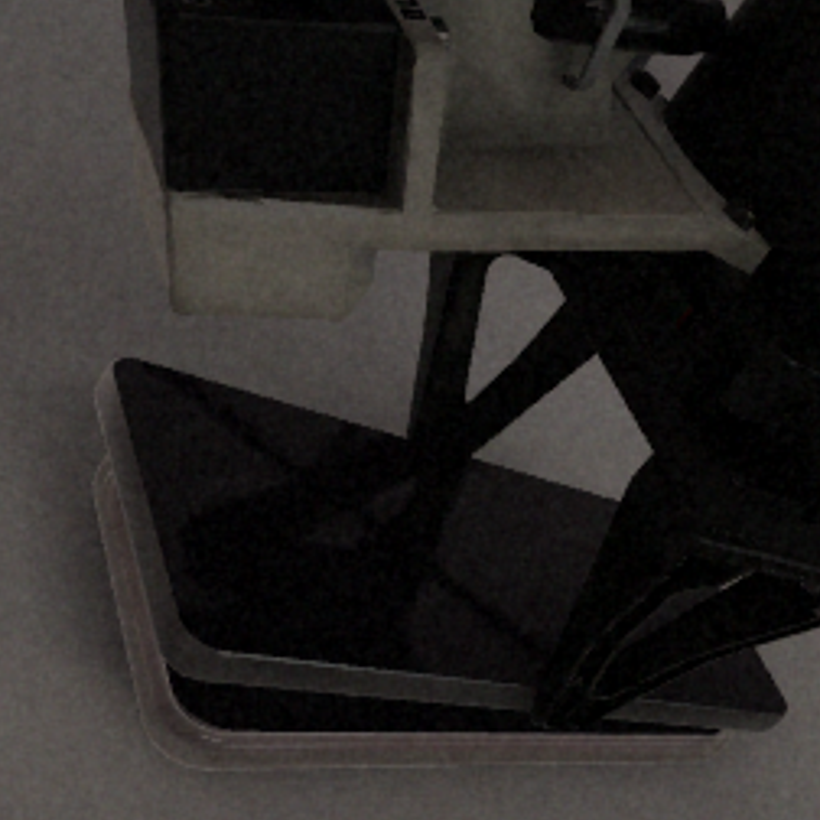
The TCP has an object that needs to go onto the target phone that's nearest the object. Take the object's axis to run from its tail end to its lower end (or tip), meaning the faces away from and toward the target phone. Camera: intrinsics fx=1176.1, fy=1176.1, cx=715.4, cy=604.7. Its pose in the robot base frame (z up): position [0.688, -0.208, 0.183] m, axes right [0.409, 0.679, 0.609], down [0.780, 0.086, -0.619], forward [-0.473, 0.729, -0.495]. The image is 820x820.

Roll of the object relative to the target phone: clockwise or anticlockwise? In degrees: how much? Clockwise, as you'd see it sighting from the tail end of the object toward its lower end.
0°
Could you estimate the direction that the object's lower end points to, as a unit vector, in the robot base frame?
[0.04, -0.08, -1.00]
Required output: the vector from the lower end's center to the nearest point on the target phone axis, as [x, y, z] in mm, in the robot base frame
[-0.4, -0.6, 0.0]
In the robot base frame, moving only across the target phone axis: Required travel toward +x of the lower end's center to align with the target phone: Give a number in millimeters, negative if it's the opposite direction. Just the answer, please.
-0.4
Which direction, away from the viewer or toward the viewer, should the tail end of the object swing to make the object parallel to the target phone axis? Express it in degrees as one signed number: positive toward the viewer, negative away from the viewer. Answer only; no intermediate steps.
5
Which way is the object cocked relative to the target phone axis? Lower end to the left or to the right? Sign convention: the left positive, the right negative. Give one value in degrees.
1
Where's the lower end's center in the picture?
(487, 587)
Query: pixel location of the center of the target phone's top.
(466, 608)
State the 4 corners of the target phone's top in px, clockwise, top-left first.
(110, 440), (636, 534), (738, 737), (178, 734)
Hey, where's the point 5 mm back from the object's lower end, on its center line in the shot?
(499, 573)
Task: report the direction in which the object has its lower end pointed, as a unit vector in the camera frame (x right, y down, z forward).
[-0.64, 0.64, 0.42]
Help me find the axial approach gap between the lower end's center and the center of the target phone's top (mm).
8.5
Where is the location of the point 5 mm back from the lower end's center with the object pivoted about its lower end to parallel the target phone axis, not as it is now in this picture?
(498, 574)
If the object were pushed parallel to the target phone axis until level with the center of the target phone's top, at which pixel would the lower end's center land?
(468, 610)
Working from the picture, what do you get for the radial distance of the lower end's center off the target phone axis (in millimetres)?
0.7
